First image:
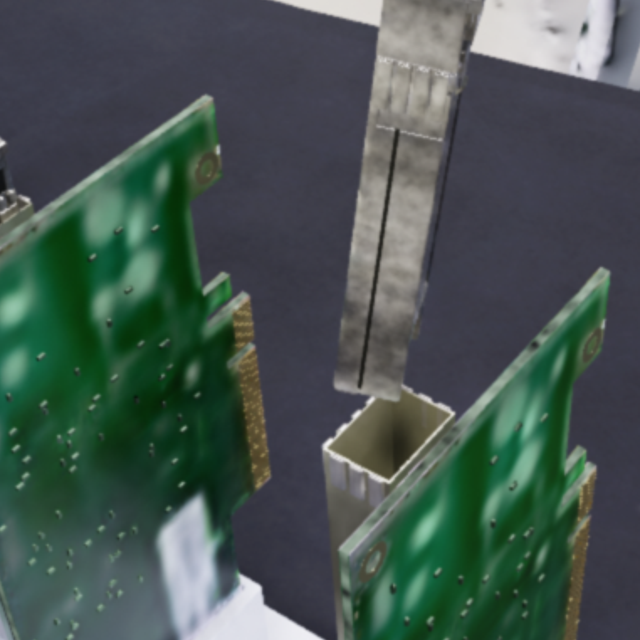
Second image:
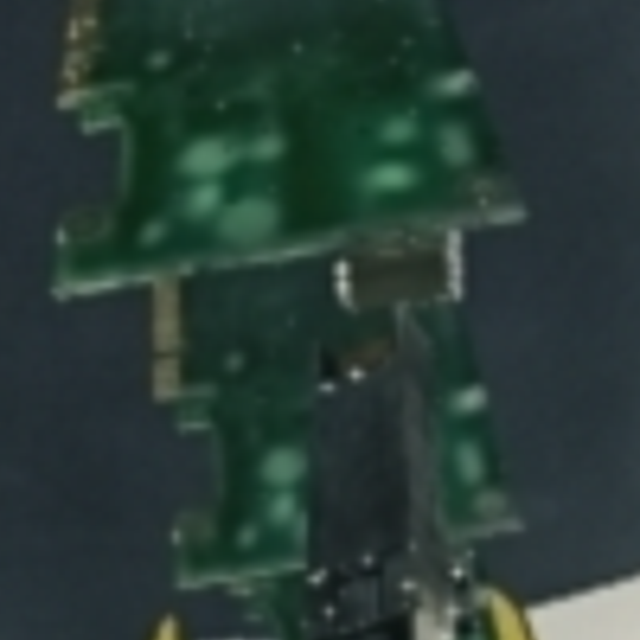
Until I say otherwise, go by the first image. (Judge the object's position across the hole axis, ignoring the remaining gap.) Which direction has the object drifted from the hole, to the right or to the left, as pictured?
It has drifted to the left.

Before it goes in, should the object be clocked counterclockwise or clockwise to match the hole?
clockwise

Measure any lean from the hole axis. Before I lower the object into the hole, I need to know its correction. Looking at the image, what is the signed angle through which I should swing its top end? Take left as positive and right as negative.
8°

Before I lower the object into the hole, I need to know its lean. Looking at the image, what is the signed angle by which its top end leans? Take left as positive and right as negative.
-8°

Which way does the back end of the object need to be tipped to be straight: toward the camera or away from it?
The back end needs to be tipped toward the camera.

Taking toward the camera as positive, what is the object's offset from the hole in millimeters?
-7 mm

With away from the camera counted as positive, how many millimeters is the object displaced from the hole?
7 mm
